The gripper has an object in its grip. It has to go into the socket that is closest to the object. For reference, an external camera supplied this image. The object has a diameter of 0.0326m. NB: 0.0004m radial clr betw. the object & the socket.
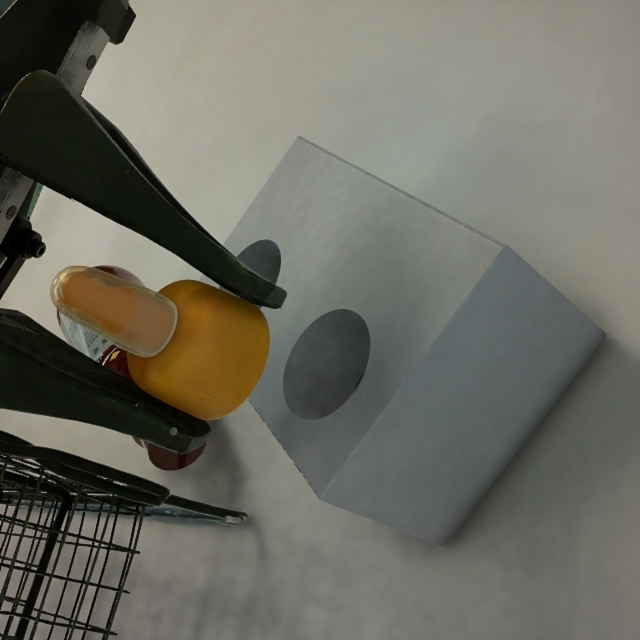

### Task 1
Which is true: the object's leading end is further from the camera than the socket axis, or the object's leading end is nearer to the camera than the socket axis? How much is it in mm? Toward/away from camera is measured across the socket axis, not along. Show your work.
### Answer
Leading end at (225, 360), socket at (324, 362)
Gap along the axis ≈ 27.2 mm
Pushed straight in, it lands at (298, 396)
Its miss has a component of 7.7 px further from the camera
Scale that way ≈ 2.23 px/mm
Offset = 7.7 / 2.23 = 3.5 mm
Final answer: 3.5 mm further
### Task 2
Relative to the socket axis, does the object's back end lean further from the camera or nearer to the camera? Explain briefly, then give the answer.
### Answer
If it were straight, the object would be seen about 58° from end-on
It's seen about 53° from end-on
Its back end leans 58 - 53 = 5° nearer to the camera, so its leading end points further from the camera
Final answer: nearer
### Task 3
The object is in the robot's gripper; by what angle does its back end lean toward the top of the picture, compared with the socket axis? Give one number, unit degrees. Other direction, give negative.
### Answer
0
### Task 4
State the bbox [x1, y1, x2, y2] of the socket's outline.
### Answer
[282, 308, 370, 419]
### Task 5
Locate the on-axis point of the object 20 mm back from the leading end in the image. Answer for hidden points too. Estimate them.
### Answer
(165, 332)
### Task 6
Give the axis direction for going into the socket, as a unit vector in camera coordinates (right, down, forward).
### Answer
[0.68, 0.41, 0.60]
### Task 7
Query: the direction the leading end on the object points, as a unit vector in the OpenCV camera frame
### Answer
[0.64, 0.38, 0.67]
